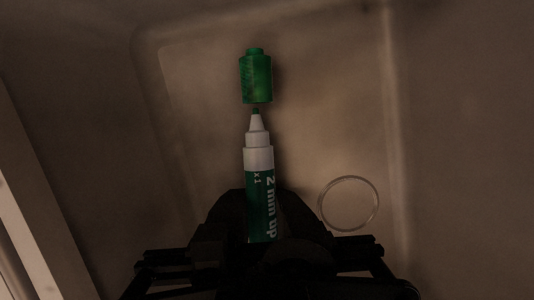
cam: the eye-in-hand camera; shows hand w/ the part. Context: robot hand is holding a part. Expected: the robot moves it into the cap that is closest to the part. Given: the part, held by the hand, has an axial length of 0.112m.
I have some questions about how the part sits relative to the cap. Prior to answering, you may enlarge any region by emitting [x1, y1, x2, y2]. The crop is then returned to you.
[210, 80, 310, 180]
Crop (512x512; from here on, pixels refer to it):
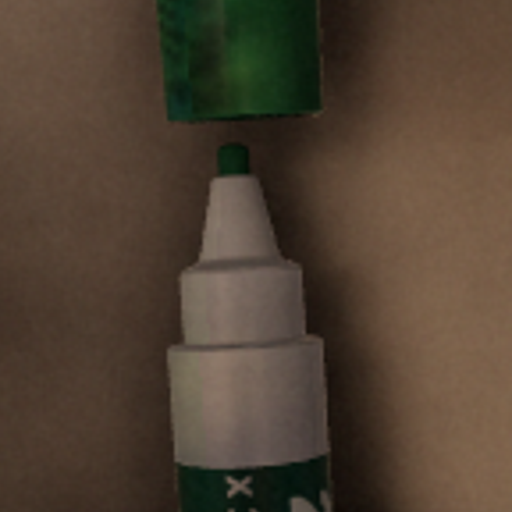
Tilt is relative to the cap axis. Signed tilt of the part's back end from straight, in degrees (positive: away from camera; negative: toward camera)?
-7°
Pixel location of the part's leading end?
(232, 144)
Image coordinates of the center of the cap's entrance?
(245, 118)
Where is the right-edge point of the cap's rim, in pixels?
(311, 114)
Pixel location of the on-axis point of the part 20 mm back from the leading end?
(244, 325)
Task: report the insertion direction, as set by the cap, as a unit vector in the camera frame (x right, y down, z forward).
[-0.06, -0.98, -0.19]
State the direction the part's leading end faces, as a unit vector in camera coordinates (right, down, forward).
[-0.06, -1.00, -0.08]
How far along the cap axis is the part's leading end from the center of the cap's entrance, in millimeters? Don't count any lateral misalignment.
3 mm
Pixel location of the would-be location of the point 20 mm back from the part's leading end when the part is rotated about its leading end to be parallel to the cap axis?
(245, 323)
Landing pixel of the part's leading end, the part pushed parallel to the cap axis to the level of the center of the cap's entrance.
(231, 120)
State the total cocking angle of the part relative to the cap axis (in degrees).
7
